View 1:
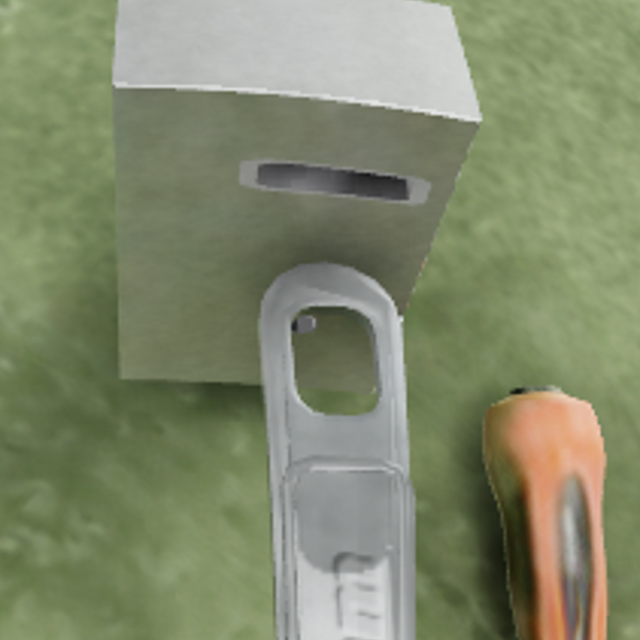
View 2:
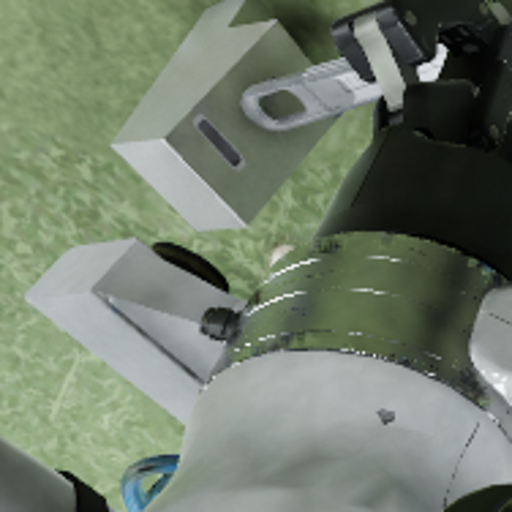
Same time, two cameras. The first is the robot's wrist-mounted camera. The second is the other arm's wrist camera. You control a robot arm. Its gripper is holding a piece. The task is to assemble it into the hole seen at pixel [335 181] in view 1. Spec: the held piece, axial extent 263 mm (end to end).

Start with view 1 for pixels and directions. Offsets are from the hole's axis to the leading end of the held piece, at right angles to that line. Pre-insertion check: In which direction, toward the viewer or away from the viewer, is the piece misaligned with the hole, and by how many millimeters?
Away from the viewer, 17.5 mm
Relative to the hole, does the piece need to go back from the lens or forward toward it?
Forward toward the lens, 17.5 mm.
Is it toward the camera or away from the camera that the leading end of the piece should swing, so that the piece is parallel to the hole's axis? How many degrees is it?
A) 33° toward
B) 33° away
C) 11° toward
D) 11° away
D
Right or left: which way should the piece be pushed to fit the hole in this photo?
It should be pushed to the right.
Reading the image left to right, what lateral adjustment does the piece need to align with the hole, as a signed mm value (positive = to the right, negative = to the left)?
+3.1 mm
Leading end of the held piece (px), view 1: (325, 266)
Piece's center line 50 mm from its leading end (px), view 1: (339, 524)
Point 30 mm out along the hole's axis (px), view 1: (349, 311)
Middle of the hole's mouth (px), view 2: (219, 143)
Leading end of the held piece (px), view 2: (249, 114)
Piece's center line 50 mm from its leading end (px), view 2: (335, 88)
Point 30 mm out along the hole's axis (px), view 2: (265, 138)
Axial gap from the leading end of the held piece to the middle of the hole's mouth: 4.7 mm
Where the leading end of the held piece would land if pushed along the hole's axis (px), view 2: (242, 115)
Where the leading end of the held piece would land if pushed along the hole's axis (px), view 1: (323, 248)
